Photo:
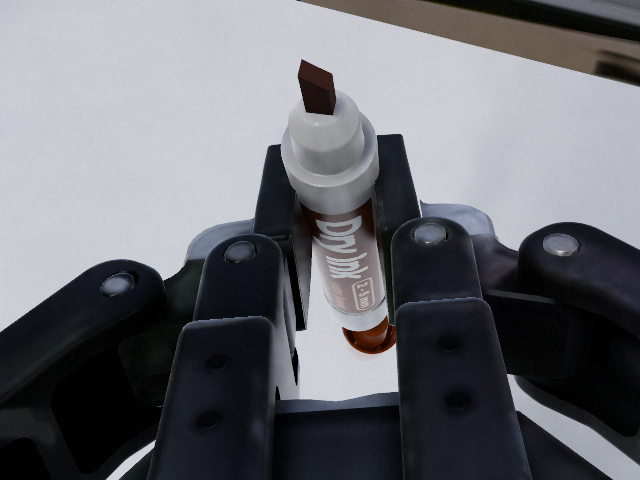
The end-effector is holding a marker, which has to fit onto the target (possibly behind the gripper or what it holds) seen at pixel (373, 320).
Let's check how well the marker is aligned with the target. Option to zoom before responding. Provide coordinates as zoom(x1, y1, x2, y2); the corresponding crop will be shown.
zoom(290, 250, 410, 370)
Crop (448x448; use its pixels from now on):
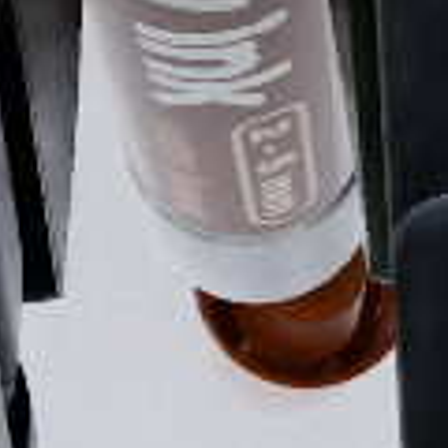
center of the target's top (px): (310, 261)
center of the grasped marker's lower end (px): (257, 193)
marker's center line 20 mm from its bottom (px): (241, 109)
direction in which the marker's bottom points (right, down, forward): [0.11, 0.38, 0.92]
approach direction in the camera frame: [-0.01, 0.32, 0.95]
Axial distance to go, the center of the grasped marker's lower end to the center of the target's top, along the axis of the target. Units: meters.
Unclear from nearly end-on: probably 0.0000 to 0.0050 m. A look from the side would settle it.
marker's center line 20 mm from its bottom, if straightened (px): (274, 124)
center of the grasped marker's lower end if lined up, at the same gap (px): (311, 256)
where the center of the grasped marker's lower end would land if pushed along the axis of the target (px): (256, 198)
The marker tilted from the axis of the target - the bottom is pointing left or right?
right
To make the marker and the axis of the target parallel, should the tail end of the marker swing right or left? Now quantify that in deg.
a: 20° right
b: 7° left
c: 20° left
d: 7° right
d
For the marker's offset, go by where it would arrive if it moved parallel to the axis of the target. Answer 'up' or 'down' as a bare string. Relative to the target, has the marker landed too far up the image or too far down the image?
up
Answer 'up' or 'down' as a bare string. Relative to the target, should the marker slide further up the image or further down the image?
down
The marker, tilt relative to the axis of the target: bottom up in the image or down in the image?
down
